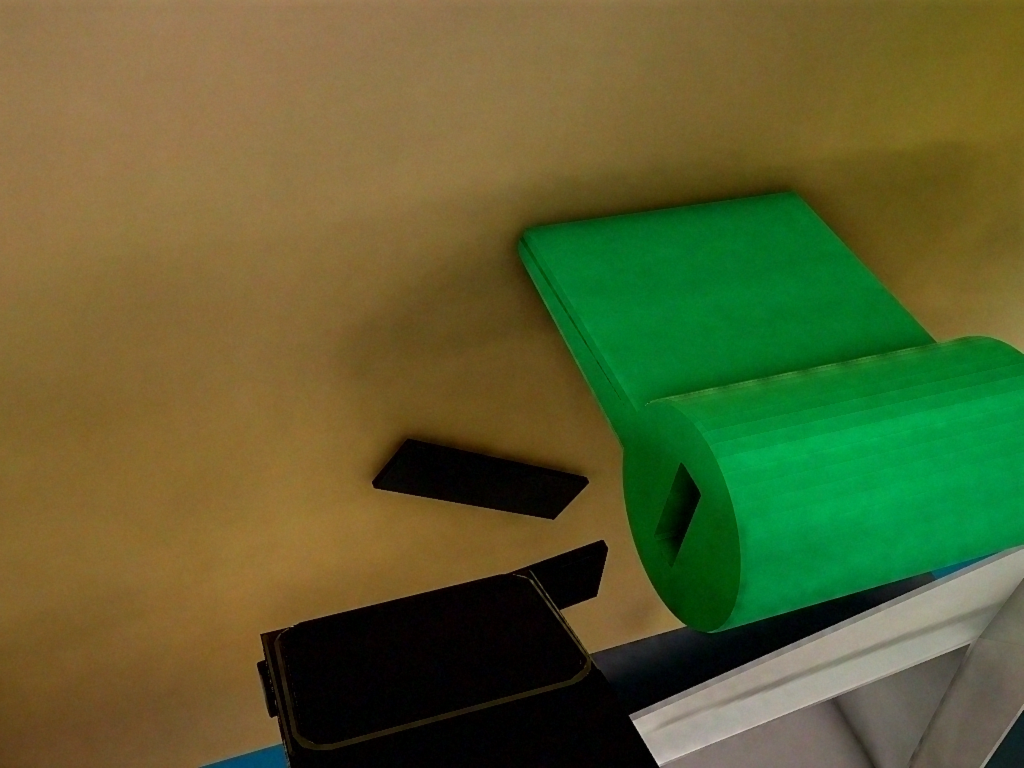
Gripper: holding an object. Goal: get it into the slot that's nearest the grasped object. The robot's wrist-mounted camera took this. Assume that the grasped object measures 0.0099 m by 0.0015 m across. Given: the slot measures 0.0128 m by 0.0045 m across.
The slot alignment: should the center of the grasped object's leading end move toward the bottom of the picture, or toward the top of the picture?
Up
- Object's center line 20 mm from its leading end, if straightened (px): [427, 612]
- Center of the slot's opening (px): [676, 516]
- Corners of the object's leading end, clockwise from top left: [602, 538], [609, 549], [597, 596], [591, 585]
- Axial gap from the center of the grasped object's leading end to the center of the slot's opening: 0.0055 m
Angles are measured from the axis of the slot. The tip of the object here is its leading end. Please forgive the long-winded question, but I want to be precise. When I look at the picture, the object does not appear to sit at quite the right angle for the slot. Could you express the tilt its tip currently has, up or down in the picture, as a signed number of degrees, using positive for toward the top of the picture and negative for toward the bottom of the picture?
+5°
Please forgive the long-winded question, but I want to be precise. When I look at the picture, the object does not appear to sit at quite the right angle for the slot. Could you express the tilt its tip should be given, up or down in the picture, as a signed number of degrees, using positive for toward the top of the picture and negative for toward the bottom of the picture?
-5°
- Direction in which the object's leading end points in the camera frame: [0.91, -0.27, 0.31]
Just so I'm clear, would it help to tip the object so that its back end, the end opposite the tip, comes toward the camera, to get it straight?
Yes
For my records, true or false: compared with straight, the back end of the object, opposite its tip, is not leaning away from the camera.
False
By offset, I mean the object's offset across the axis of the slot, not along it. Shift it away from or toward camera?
Toward
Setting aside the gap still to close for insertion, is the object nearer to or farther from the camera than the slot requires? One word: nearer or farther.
farther
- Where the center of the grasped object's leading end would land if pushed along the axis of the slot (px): [644, 557]
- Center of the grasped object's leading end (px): [600, 568]
